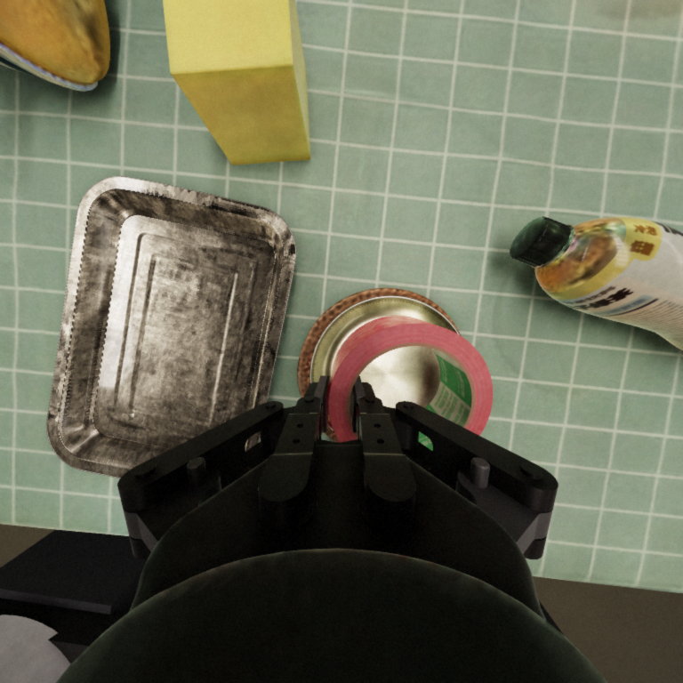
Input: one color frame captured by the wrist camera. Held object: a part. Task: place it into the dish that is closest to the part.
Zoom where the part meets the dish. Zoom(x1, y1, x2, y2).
zoom(280, 230, 540, 490)
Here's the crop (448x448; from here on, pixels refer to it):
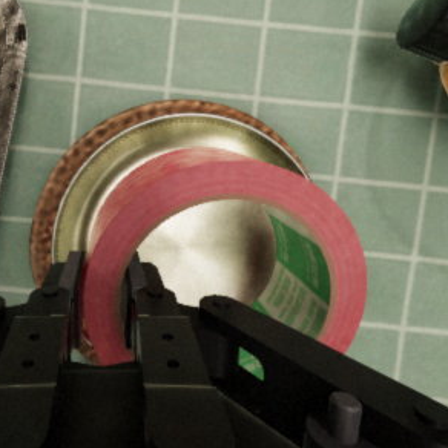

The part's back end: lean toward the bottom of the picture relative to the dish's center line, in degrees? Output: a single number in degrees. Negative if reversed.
10

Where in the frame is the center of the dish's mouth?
(190, 253)

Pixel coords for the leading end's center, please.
(195, 255)

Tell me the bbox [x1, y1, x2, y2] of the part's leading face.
[89, 147, 304, 350]

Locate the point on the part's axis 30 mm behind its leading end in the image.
(214, 285)

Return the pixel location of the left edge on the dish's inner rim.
(56, 253)

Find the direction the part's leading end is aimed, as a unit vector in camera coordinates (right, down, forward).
[0.00, -0.22, 0.97]

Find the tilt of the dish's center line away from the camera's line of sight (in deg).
18°

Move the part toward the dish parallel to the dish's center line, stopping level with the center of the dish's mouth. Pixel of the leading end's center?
(191, 250)
